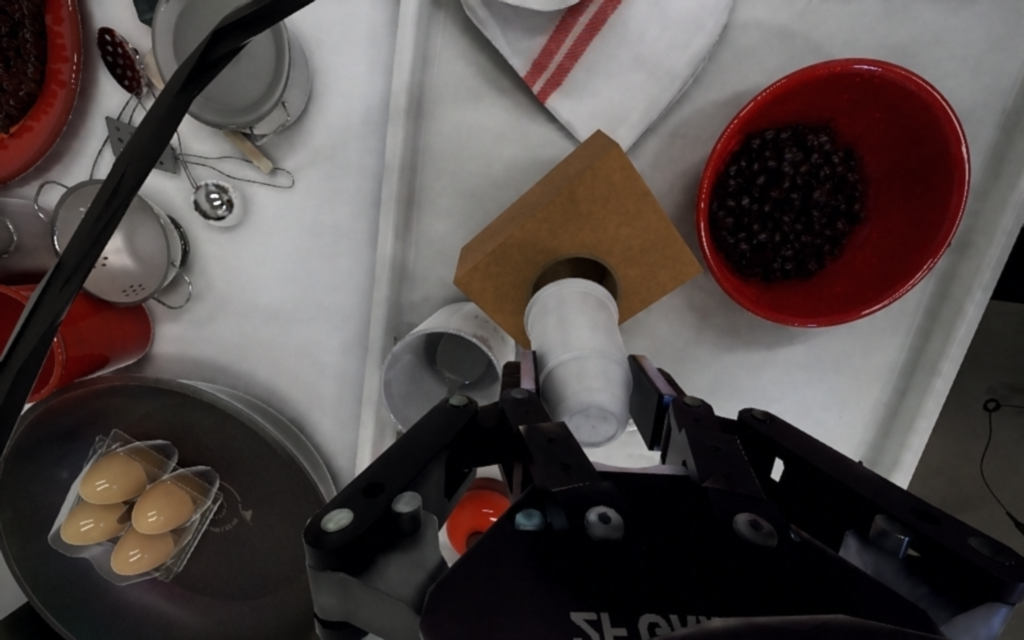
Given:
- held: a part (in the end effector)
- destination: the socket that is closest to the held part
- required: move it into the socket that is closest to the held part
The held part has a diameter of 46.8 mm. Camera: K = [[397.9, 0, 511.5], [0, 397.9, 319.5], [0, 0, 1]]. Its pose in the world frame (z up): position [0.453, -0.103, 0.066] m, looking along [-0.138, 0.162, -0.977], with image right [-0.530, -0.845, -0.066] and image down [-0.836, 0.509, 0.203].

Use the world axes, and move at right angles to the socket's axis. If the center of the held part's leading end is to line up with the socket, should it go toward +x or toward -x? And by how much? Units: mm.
-x, 6 mm
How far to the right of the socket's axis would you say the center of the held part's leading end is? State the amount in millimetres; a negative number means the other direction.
-5
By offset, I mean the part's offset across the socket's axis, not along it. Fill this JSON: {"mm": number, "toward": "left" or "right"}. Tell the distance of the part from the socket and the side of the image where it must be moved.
{"mm": 5, "toward": "right"}
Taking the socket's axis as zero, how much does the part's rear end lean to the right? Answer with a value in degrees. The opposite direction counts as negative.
-1
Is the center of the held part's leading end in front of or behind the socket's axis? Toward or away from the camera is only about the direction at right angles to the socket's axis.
in front
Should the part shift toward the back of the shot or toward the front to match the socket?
Toward the back
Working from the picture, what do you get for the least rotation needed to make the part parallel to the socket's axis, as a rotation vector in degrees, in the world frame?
[1, -2, 1]
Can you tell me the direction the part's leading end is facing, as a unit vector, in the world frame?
[0.32, -0.15, -0.93]
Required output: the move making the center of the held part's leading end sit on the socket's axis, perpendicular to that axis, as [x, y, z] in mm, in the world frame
[-6.0, -3.2, -1.8]
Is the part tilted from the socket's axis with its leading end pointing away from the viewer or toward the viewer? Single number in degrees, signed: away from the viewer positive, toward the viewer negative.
1
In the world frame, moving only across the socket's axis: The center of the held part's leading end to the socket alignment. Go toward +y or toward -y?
-y
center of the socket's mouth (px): x=574, y=297
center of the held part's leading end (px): x=570, y=318
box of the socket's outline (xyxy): [531, 257, 617, 332]
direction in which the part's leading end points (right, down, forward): [0.02, -0.54, 0.84]
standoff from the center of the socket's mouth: 28 mm
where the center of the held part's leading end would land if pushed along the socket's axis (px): x=563, y=291
